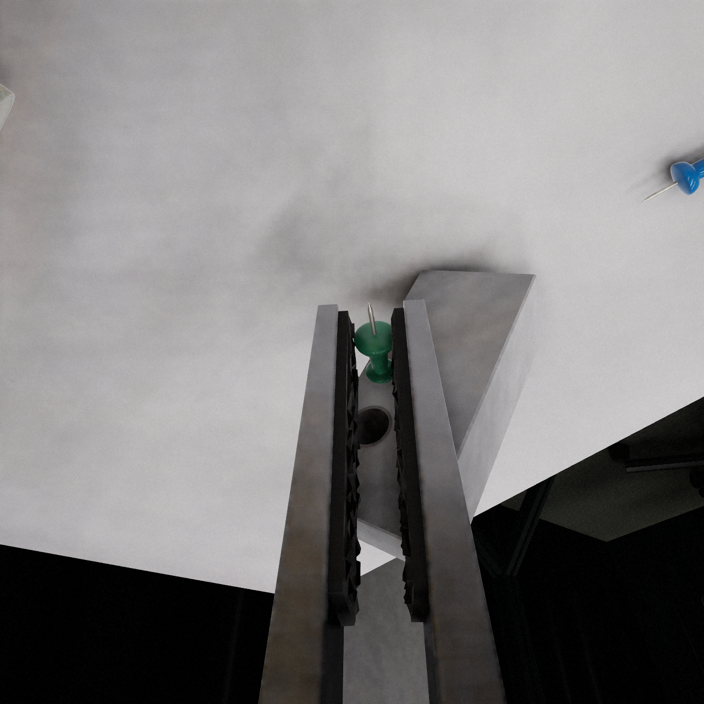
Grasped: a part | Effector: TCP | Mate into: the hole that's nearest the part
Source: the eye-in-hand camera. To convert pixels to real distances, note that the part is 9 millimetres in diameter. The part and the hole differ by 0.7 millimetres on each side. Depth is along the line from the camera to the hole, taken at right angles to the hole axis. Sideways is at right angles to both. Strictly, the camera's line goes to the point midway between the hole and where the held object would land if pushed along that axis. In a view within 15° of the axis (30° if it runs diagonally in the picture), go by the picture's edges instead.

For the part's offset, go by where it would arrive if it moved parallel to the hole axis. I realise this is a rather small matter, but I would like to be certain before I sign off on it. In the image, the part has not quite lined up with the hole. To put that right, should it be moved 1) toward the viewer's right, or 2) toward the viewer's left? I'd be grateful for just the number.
2
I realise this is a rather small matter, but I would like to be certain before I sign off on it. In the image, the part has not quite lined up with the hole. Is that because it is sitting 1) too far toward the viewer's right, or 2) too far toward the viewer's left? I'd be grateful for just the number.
1
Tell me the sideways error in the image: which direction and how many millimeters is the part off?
Right, 9 mm
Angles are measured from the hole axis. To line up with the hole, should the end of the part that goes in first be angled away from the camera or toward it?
toward
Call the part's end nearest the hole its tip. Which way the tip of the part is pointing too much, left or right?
It points too much to the left.
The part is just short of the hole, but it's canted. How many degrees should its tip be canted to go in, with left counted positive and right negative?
-11°
